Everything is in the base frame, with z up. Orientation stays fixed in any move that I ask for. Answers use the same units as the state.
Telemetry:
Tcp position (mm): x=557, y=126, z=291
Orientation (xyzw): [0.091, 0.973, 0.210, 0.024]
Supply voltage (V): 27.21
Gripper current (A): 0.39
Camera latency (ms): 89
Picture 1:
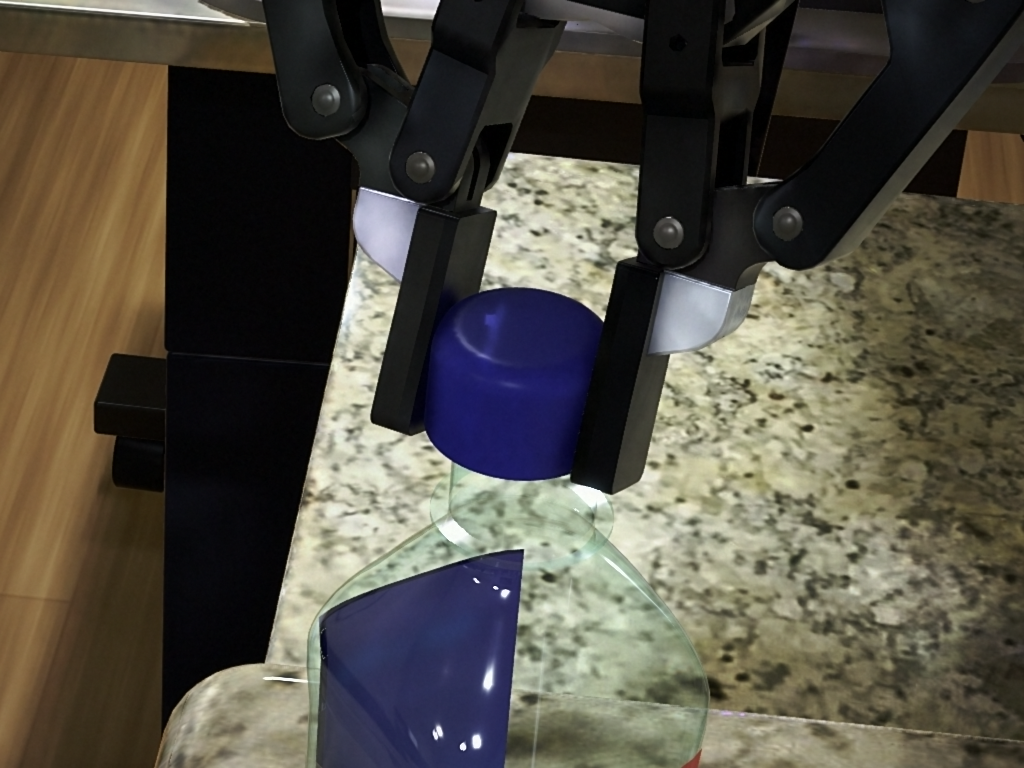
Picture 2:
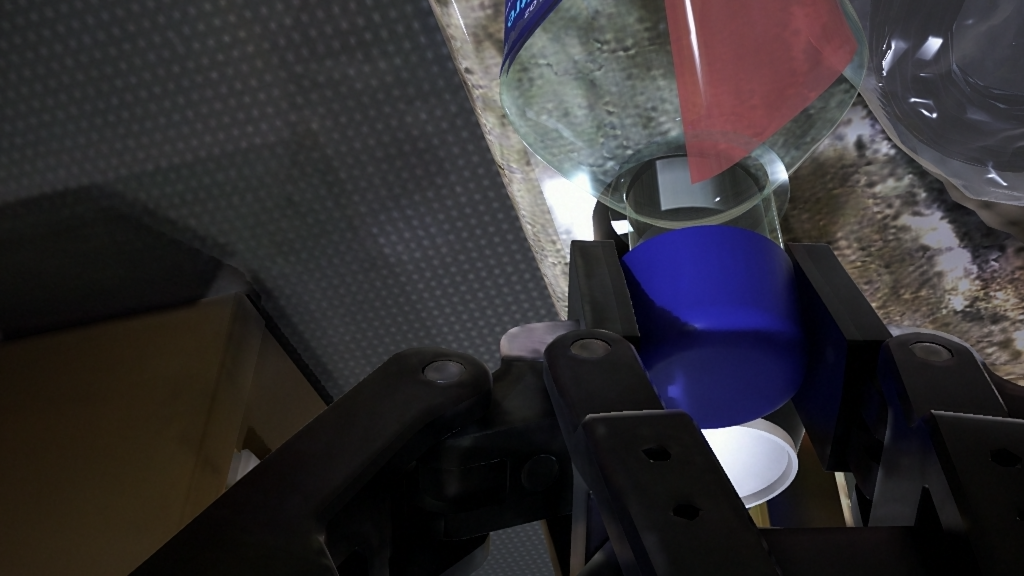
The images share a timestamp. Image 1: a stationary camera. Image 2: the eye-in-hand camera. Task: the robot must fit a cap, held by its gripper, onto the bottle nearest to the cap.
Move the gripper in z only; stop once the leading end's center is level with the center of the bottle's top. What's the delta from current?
x=0, y=0, z=-4
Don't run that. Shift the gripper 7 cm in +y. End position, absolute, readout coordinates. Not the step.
x=557, y=196, z=291
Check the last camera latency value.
89 ms
